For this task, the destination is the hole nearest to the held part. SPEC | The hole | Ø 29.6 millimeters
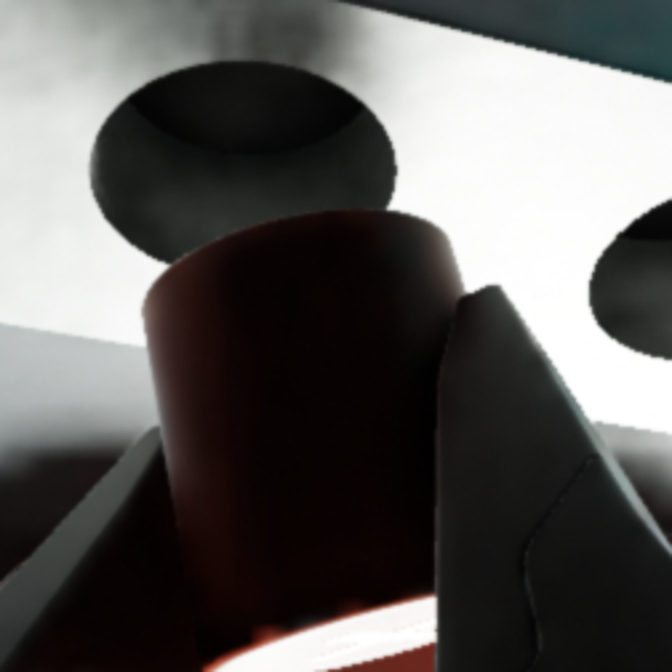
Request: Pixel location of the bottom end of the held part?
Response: (298, 276)
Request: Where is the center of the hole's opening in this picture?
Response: (244, 178)
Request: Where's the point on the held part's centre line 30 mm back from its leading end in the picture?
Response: (373, 611)
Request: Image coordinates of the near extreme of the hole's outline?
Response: (244, 58)
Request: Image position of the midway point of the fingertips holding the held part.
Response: (355, 373)
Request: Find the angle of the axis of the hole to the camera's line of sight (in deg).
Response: 44 deg
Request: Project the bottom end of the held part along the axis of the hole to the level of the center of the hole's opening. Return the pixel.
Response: (297, 192)
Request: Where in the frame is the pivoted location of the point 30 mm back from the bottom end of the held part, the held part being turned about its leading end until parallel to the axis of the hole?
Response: (300, 578)
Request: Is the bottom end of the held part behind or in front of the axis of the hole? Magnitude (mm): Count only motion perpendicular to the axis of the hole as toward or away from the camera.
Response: Behind, 1.7 mm
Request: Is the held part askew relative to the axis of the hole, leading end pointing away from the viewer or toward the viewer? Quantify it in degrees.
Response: Toward, 19 deg
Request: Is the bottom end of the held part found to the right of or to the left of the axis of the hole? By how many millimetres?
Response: Right, 5.2 mm
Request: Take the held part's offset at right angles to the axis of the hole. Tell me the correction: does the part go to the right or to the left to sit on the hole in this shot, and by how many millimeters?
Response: To the left, 5.2 millimeters
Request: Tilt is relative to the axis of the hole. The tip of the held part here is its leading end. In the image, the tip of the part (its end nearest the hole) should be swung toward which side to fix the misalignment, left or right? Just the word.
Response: right
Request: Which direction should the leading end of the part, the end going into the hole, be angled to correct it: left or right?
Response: right
